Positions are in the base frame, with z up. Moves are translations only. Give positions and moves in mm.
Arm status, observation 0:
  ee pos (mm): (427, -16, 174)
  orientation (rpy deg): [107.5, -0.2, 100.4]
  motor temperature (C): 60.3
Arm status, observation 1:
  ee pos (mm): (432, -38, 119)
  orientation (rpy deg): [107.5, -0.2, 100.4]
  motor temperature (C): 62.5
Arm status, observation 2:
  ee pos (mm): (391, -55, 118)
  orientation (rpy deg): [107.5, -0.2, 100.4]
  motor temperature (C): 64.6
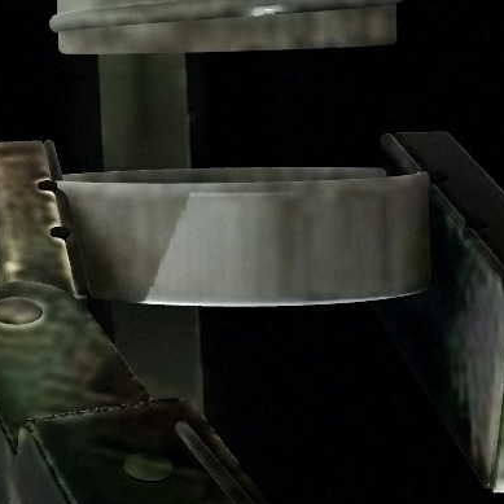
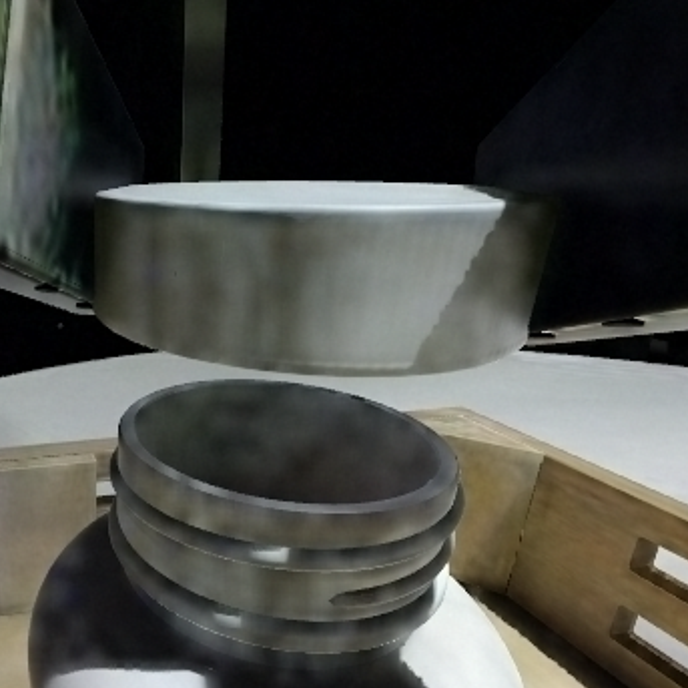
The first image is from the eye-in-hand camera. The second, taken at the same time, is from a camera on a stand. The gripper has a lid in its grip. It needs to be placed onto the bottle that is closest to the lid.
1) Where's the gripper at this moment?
(391, -55, 118)

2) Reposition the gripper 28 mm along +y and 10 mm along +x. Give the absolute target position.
(401, -27, 118)
